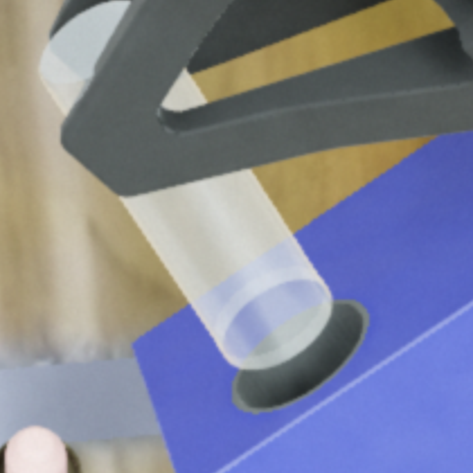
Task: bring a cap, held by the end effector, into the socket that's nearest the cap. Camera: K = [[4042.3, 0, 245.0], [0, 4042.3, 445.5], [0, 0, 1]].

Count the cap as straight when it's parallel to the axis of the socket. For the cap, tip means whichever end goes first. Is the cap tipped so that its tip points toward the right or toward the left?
Its tip points toward the left.
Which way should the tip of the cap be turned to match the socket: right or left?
Right
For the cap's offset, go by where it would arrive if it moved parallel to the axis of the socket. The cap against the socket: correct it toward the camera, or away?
away
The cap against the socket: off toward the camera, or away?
toward the camera
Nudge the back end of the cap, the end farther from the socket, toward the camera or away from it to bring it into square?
Away from it
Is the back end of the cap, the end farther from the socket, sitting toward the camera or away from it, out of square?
Toward the camera
